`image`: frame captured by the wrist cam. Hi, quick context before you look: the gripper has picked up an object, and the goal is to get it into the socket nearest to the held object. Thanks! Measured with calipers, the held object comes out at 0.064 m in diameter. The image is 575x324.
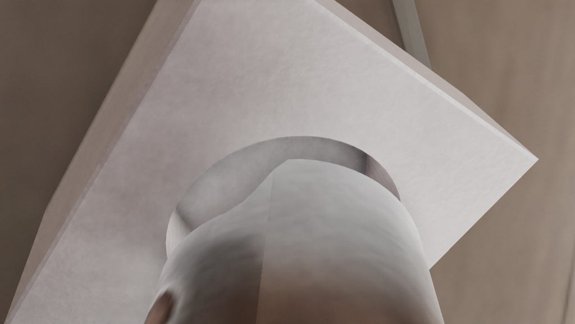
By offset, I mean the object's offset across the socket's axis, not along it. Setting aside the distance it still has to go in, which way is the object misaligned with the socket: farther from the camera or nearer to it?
Nearer
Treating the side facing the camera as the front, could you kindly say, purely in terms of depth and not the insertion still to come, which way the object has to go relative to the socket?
Toward the back
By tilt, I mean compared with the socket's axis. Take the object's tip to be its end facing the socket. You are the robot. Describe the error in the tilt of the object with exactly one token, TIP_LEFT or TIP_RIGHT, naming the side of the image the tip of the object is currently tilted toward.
TIP_RIGHT
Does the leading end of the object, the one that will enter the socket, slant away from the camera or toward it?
away
